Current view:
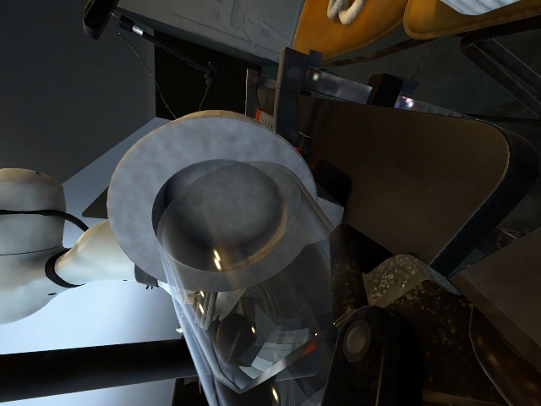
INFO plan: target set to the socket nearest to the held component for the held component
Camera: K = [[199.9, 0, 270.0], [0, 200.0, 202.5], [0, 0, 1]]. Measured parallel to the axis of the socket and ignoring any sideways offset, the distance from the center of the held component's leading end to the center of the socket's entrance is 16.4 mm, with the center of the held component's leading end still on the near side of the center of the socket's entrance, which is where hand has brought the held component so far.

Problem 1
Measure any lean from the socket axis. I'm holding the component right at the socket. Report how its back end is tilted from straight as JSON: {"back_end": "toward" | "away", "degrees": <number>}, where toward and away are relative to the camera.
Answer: {"back_end": "away", "degrees": 17}

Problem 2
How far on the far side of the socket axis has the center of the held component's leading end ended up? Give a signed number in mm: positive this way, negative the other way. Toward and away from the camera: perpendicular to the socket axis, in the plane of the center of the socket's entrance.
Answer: -8.2

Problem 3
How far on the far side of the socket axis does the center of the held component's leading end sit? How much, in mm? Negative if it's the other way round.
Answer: -8.2

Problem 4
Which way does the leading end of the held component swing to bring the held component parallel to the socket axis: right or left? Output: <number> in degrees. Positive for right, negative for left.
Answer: +16

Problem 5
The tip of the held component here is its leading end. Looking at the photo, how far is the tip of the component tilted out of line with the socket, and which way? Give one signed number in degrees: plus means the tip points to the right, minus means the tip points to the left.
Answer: -16°

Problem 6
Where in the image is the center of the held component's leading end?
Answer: (241, 226)

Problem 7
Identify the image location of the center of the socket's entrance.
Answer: (224, 223)

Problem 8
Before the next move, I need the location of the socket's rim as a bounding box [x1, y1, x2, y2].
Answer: [151, 159, 287, 271]

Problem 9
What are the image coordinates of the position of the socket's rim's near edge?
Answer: (218, 159)

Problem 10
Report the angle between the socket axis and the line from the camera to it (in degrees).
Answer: 33°

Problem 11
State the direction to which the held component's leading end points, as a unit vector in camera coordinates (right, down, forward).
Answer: [-0.45, -0.64, 0.62]

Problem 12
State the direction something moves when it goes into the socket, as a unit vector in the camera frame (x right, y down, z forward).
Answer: [-0.20, -0.45, 0.87]

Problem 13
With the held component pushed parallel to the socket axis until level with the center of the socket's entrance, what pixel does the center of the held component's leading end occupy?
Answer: (239, 210)
